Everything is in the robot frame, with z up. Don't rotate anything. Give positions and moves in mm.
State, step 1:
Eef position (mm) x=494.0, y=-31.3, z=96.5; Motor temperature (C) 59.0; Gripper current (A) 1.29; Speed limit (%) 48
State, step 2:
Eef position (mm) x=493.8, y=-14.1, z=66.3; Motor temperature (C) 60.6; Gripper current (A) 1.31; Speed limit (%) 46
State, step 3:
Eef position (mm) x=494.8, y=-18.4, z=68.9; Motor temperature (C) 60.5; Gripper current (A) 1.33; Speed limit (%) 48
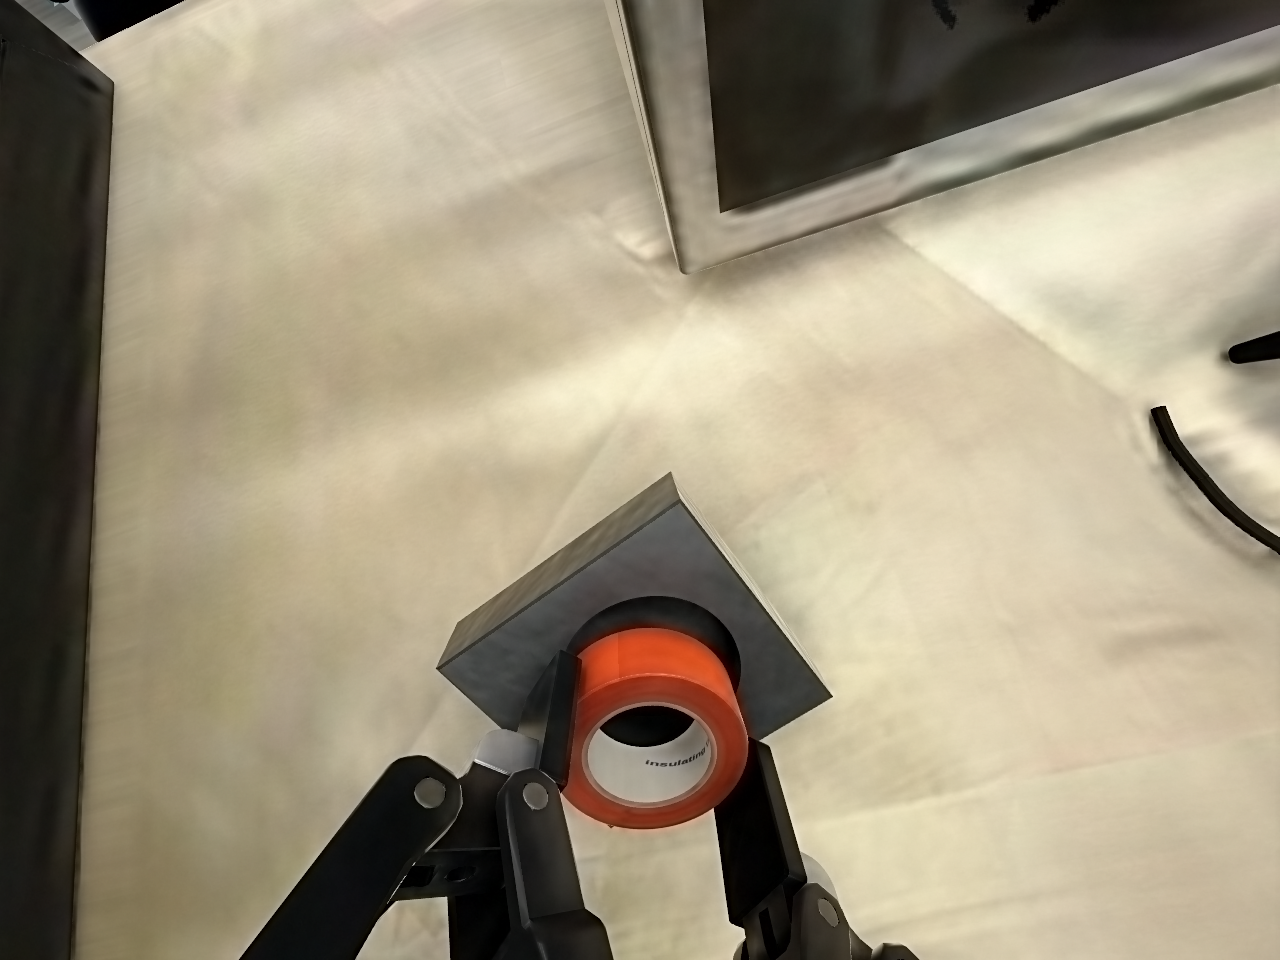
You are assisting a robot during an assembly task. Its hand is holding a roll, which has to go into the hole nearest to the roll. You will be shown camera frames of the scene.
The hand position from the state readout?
x=494.8, y=-18.4, z=68.9
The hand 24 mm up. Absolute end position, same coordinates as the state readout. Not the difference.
x=494.8, y=-18.4, z=92.9
